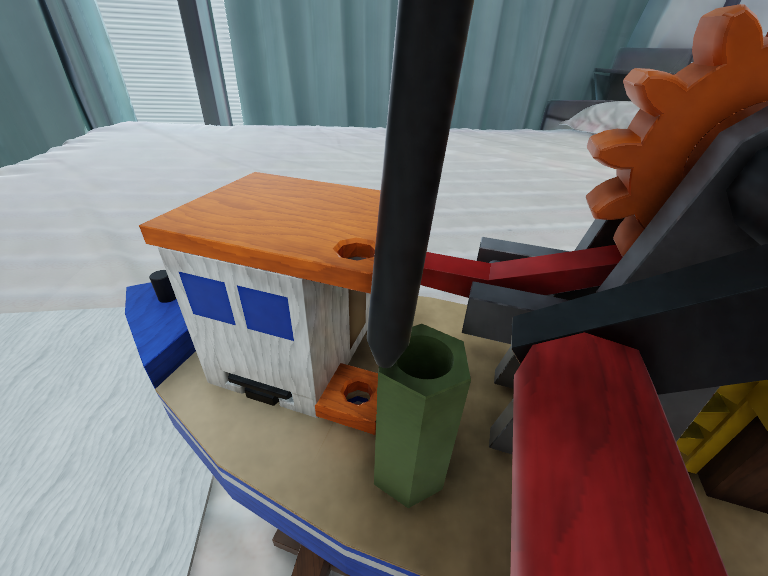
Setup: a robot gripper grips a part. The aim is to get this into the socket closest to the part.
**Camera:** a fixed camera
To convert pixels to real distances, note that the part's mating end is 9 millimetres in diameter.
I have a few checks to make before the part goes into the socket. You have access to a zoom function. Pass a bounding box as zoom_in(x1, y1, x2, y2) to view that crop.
zoom_in(210, 190, 490, 470)
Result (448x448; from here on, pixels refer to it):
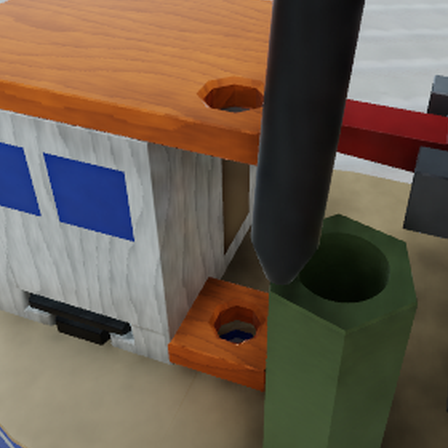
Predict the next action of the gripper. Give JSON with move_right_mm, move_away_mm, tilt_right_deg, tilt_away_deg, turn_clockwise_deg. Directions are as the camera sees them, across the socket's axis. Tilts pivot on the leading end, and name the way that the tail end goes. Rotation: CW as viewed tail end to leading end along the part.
{"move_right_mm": 8.5, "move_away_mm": 4.8, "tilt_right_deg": -4, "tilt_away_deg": 0, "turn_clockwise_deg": 0}
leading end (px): [279, 274]
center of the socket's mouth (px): [341, 265]
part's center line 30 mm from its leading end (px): [307, 79]
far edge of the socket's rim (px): [343, 233]
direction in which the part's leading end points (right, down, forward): [-0.10, 0.82, 0.57]
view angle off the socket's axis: 45.0°
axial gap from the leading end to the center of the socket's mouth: 1.7 mm
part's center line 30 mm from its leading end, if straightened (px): [290, 78]
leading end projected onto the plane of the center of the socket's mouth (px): [279, 283]
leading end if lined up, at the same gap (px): [343, 256]
